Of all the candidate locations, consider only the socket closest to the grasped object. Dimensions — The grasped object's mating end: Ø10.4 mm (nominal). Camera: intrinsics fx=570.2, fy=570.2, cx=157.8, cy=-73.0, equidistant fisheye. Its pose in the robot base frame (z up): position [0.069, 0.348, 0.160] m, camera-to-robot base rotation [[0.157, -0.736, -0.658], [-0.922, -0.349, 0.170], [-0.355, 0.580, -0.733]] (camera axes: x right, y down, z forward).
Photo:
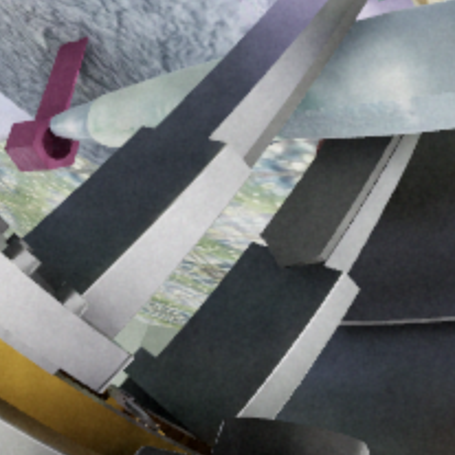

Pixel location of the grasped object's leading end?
(59, 125)
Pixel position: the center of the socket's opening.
(57, 142)
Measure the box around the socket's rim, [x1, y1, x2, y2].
[42, 125, 71, 159]
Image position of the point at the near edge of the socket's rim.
(42, 144)
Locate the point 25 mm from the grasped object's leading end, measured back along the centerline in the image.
(95, 123)
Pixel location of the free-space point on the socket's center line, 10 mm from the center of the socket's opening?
(74, 140)
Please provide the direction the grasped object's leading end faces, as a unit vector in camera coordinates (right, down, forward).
[-0.59, 0.32, 0.74]
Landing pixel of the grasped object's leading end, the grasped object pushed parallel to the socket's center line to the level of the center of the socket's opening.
(58, 125)
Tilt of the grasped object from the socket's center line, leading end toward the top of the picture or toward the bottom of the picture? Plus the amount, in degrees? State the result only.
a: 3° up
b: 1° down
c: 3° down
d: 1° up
a
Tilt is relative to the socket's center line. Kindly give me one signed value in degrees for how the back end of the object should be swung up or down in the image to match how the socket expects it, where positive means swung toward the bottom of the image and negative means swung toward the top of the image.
-3°
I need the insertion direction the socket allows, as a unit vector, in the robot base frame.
[-0.78, 0.62, 0.00]
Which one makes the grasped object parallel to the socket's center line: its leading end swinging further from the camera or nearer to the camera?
Nearer
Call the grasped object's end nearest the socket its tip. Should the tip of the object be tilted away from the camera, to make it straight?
No
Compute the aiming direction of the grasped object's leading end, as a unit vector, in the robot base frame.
[-0.82, 0.56, -0.15]
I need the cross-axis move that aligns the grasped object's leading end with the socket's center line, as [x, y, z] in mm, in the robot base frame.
[-1.8, -2.2, 5.4]
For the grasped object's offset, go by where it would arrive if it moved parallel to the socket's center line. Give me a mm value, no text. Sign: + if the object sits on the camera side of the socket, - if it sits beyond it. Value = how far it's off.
-1.8
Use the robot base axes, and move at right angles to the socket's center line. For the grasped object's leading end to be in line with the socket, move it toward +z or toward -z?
+z
